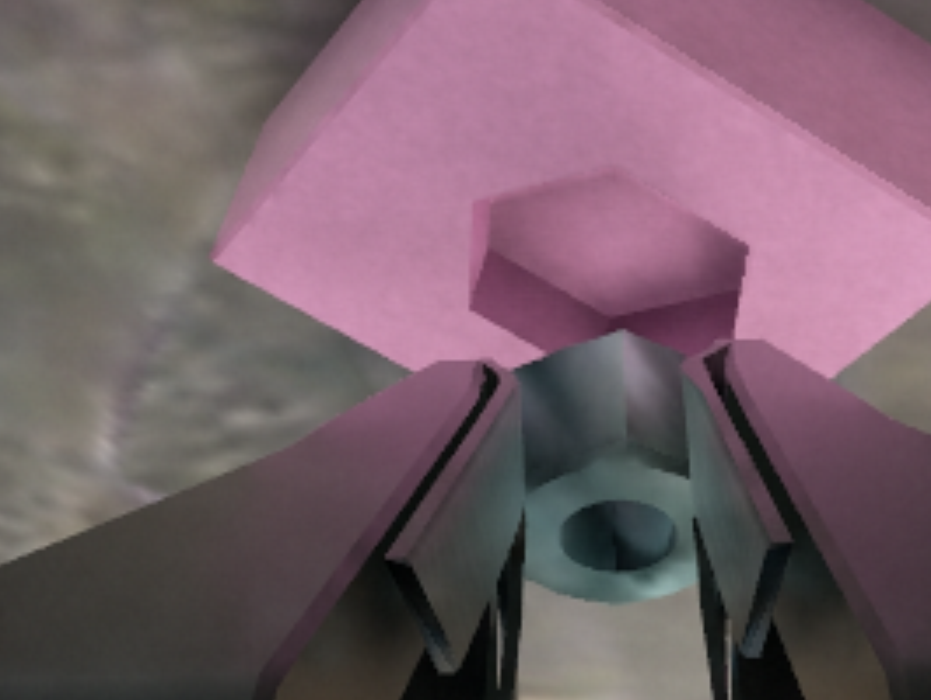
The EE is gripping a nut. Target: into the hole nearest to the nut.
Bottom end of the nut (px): (615, 409)
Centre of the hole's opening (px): (604, 278)
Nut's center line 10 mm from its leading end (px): (617, 524)
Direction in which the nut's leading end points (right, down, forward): [-0.04, -0.72, 0.70]
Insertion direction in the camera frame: [0.16, -0.72, 0.68]
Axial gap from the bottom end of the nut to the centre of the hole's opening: 11.8 mm
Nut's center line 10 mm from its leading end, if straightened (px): (588, 524)
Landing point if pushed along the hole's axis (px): (643, 287)
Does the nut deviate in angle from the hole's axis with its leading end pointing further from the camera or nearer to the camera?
Further
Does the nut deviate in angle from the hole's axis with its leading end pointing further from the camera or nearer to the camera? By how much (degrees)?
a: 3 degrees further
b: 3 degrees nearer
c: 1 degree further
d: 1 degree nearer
a
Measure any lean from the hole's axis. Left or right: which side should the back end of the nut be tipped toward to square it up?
Left
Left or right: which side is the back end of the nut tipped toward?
Right
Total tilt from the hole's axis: 11 degrees
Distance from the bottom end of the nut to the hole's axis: 2.9 mm
